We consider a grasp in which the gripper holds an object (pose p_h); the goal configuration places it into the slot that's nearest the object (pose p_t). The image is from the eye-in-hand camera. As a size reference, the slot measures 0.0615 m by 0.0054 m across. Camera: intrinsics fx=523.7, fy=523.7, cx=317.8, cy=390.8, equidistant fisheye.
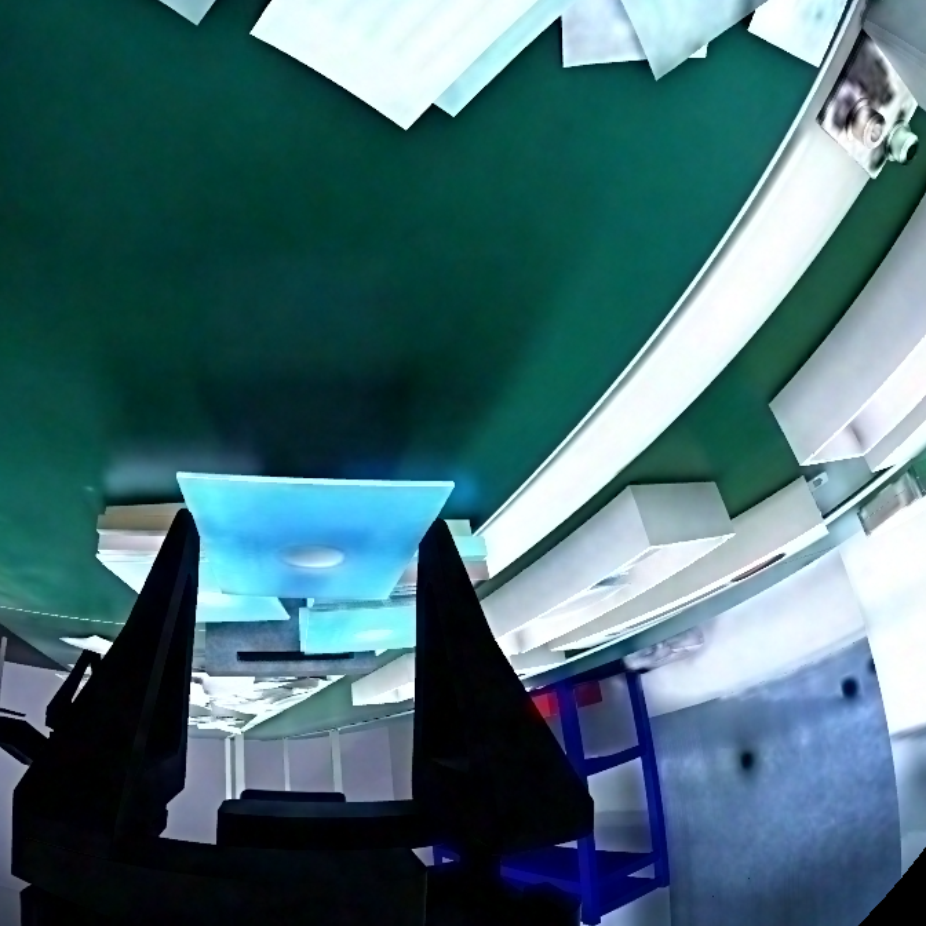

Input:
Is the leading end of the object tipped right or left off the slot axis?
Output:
right
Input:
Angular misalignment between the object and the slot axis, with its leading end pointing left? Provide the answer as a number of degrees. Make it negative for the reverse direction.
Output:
-2.0
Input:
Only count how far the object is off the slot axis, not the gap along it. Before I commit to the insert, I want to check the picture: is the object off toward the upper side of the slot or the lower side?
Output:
It's off toward the upper side in the picture.
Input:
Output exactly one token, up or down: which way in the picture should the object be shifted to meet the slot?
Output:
down
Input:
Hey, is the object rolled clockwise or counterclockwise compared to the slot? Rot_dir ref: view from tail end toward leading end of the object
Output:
clockwise
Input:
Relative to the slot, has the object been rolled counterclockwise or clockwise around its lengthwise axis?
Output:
clockwise
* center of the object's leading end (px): (304, 596)
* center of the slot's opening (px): (295, 656)
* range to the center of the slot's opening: 28.5 cm
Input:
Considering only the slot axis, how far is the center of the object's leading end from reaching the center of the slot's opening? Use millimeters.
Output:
Can't tell exactly when looking along the axis: roughly 81 to 110 mm. A side view would settle it.
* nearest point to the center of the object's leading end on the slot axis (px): (308, 605)
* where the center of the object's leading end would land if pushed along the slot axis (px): (292, 650)
